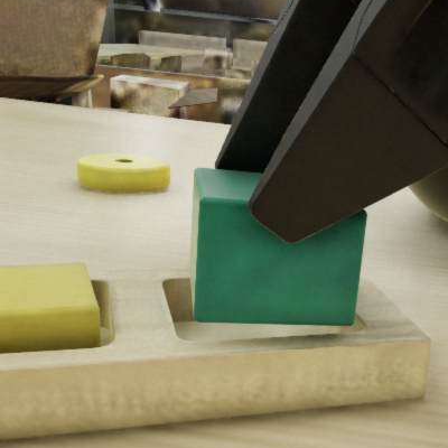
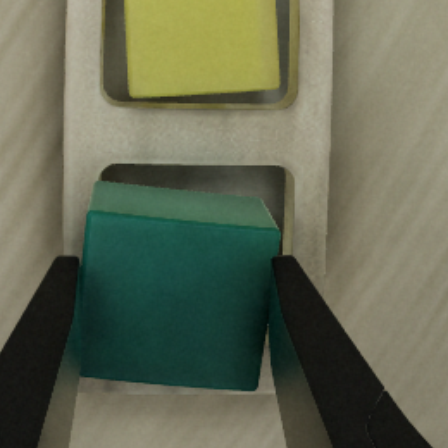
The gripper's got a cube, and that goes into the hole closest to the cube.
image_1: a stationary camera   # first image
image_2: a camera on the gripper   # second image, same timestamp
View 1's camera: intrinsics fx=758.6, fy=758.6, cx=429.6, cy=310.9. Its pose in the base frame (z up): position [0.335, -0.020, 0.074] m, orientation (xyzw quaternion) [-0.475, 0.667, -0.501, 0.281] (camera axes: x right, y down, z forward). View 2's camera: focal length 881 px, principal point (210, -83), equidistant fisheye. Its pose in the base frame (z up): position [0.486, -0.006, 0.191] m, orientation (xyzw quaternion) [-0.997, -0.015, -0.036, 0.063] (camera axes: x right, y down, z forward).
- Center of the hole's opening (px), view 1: (259, 303)
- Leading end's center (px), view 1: (267, 298)
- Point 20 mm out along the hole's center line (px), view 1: (262, 216)
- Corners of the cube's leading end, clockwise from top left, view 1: (189, 272), (325, 278), (355, 328), (193, 324)
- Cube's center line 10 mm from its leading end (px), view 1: (270, 254)
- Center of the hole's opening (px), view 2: (195, 258)
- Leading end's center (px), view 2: (169, 264)
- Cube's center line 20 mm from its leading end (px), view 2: (173, 298)
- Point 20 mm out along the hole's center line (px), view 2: (201, 286)
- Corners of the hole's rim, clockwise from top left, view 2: (97, 162), (295, 165), (288, 345), (96, 344)
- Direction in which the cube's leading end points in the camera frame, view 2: [-0.08, 0.07, 0.99]
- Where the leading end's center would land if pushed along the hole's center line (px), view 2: (169, 260)
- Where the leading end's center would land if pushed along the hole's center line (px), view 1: (266, 311)
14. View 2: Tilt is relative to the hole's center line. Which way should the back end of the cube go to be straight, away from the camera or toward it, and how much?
Toward the camera, 2.9 degrees.
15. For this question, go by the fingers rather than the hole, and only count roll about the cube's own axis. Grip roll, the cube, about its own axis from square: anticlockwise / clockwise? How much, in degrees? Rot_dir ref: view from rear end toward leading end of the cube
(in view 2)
Clockwise, 6.4°
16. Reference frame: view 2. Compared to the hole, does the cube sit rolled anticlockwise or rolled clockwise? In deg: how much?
Clockwise, 5.2°
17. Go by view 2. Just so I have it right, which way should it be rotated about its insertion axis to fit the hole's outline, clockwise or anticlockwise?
Anticlockwise
